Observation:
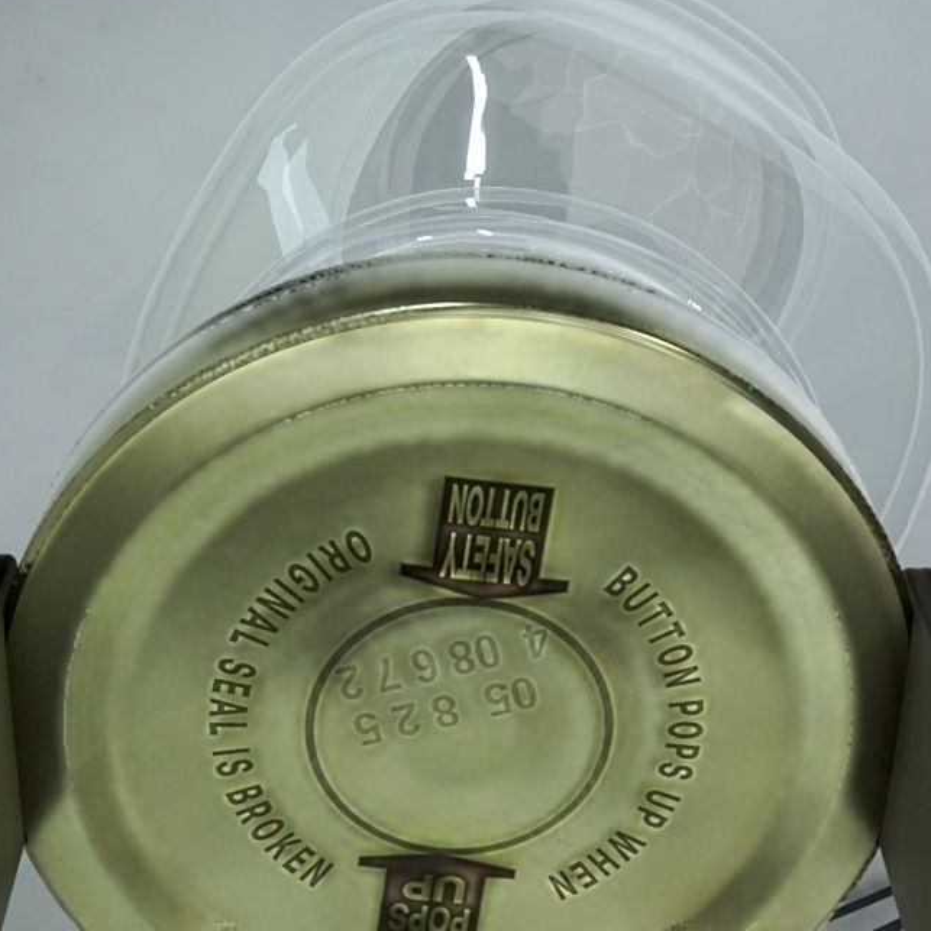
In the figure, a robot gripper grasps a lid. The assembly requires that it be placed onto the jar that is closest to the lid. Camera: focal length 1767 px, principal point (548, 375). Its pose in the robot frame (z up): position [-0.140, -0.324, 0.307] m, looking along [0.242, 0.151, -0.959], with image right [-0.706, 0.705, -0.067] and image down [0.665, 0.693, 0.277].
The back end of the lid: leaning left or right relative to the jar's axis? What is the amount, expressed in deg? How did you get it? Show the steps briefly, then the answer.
Leading end at (461, 654)
10 mm back along its center line: (463, 732)
If it were straight, that would be at (445, 715)
The difference has a component of 22.5 px right
At about 14.18 px/mm, that's 22.5 / 14.18 = 1.6 mm
Its back end leans asin(1.6 / 10) = 9° that way, so its leading end points left
=> 9° right

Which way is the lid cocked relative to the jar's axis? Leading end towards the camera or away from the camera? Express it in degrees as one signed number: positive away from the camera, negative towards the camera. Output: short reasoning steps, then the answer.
Leading end at (461, 654)
10 mm back along its center line: (463, 732)
If it were straight, that would be at (445, 715)
The difference has a component of 12.5 px away from the camera
At about 12.77 px/mm, that's 12.5 / 12.77 = 1.0 mm
Its back end leans asin(1.0 / 10) = 6° that way, so its leading end points towards the camera
=> -6

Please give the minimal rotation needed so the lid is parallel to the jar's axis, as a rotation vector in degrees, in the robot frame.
[11, 0, 0]

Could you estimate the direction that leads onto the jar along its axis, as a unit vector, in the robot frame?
[0.00, 0.00, -1.00]

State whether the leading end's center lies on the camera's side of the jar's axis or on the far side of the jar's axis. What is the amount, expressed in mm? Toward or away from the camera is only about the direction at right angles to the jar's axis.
0.5 mm to the far side

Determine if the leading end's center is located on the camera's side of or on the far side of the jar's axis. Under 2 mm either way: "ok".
ok

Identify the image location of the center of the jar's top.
(481, 578)

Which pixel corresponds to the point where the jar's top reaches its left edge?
(134, 485)

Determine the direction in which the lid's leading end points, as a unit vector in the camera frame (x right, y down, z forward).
[-0.06, -0.40, 0.91]

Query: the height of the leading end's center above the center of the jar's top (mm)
13.8

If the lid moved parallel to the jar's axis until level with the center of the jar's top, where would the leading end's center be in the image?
(480, 583)
